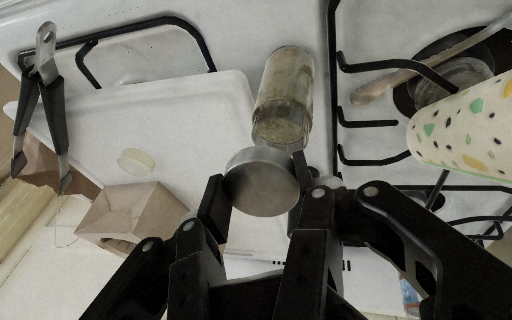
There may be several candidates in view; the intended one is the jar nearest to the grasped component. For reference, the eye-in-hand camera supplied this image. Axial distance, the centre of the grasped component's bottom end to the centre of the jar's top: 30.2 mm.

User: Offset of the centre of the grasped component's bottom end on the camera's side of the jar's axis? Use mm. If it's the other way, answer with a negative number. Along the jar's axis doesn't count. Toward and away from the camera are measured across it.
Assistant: -3
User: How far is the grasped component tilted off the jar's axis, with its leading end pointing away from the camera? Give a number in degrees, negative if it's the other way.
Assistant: 14
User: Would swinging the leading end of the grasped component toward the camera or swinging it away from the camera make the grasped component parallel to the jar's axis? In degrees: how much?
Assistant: Toward, 14 deg
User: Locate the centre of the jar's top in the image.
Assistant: (279, 139)
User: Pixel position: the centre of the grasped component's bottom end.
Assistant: (262, 176)
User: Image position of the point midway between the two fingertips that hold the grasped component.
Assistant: (260, 172)
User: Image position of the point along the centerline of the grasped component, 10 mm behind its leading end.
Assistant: (260, 187)
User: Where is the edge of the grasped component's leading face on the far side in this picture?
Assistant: (259, 201)
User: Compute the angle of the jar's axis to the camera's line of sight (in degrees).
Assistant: 46 deg
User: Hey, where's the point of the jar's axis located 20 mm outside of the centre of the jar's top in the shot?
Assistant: (275, 162)
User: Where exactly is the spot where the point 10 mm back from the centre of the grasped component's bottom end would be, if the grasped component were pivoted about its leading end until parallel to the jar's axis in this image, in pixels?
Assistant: (260, 190)
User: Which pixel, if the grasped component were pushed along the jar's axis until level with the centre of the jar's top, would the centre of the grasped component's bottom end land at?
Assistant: (269, 140)
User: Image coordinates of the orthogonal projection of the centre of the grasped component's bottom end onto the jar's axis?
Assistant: (274, 175)
